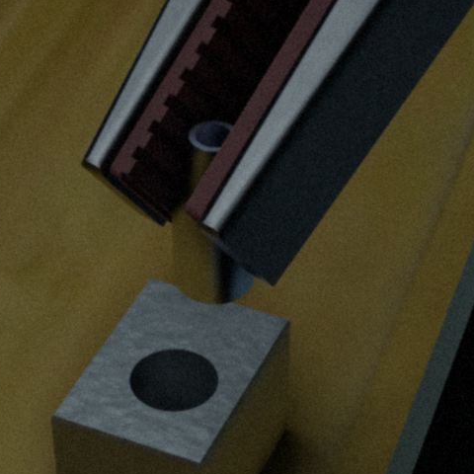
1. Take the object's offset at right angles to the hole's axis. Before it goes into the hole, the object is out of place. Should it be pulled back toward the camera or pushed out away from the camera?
Pushed out

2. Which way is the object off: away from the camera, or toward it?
toward

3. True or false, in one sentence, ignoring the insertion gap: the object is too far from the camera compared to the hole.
False, it is not too far from the camera.

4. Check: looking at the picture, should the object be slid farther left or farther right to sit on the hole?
Farther left
